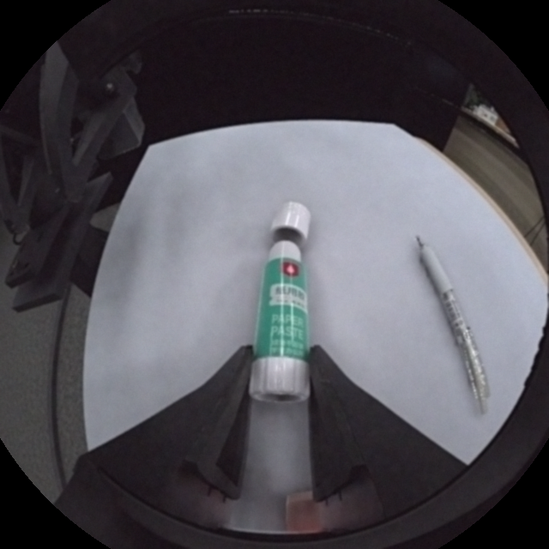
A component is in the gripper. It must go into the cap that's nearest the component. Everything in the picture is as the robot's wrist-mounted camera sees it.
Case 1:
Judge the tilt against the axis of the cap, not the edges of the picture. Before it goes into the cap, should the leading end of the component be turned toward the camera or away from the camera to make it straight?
toward

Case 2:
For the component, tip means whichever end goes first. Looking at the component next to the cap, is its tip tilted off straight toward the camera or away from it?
Its tip is tilted off away from the camera.

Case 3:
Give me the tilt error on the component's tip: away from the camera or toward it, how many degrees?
Away from the camera, 11°

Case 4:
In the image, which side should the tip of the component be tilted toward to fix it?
Right
